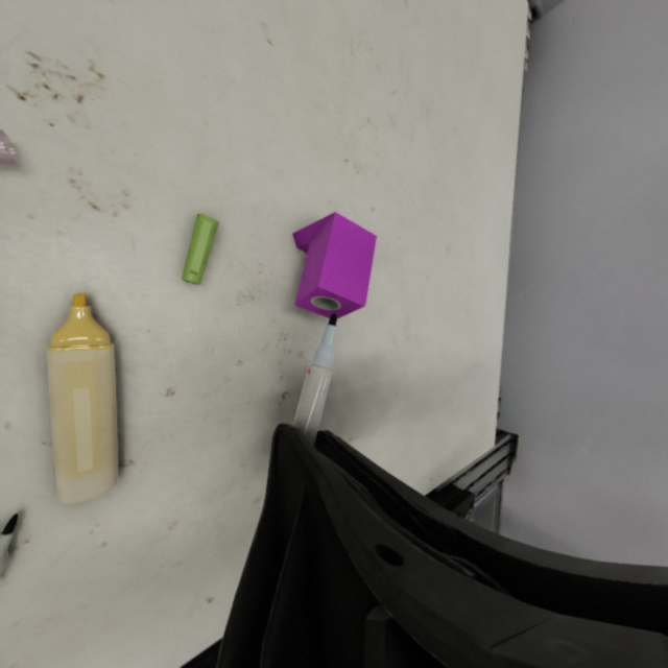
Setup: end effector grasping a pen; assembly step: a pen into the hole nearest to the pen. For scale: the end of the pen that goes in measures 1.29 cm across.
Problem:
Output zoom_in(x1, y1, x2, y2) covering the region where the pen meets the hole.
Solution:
zoom_in(270, 280, 420, 430)
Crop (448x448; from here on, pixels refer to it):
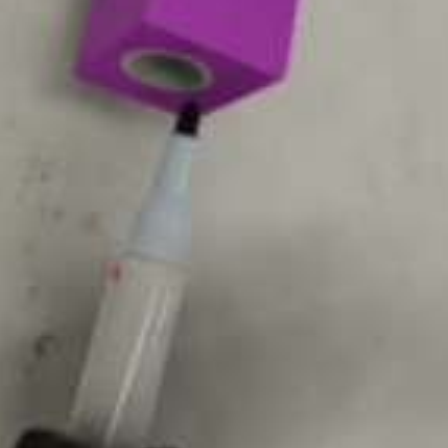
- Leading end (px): (193, 101)
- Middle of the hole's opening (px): (166, 71)
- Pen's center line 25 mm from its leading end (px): (160, 228)
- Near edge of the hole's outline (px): (169, 55)
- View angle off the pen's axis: 73°
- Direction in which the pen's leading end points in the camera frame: [0.24, -0.95, 0.21]
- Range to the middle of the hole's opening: 15.7 cm
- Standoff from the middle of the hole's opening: 9 mm
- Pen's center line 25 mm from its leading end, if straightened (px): (168, 227)
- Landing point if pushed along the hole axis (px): (201, 60)

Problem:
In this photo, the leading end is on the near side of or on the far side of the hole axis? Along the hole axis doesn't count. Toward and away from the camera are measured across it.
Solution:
Near side

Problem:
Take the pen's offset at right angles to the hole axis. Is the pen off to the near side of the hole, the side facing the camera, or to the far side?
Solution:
near

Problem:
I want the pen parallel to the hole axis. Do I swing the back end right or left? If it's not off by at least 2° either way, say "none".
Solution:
Right

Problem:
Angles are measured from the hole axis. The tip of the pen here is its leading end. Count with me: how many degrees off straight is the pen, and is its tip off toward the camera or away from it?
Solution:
5 degrees, toward the camera.
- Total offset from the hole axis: 11 mm
